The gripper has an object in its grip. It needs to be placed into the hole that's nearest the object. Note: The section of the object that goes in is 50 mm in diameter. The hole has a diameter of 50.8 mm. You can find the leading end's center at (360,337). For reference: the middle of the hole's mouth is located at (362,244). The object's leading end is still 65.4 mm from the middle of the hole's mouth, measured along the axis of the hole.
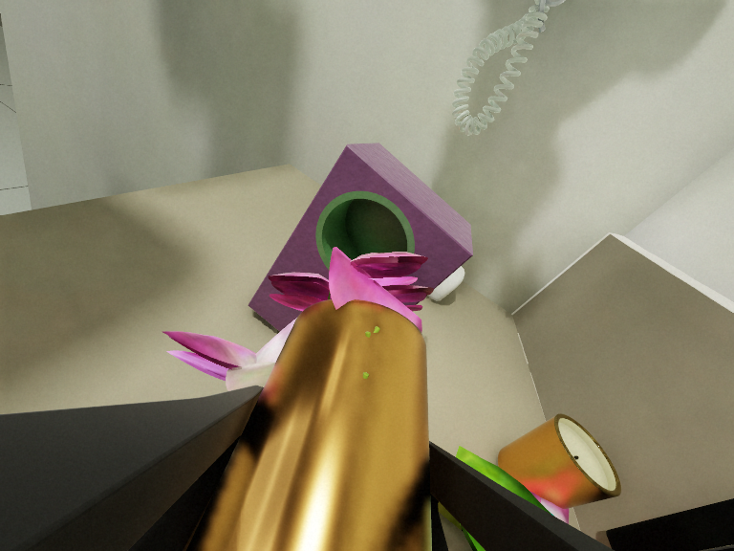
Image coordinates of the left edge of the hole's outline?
(321,240)
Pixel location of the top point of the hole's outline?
(362,198)
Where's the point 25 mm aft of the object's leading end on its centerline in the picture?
(344,408)
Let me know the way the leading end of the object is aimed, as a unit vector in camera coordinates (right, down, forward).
[0.17, -0.71, 0.69]
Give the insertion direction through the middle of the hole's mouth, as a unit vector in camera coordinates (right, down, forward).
[0.30, -0.42, 0.86]
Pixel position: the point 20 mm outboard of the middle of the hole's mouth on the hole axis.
(350,257)
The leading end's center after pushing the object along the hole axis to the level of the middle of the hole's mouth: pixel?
(397,266)
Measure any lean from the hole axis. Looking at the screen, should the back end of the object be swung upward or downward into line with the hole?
upward
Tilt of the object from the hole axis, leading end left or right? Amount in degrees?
7 deg left
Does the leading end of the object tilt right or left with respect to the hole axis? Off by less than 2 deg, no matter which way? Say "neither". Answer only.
left
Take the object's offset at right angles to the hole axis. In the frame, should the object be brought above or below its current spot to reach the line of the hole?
Above
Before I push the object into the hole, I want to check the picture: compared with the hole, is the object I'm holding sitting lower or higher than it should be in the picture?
lower
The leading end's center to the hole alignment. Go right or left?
left
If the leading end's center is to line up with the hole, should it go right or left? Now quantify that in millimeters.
20.4 mm left
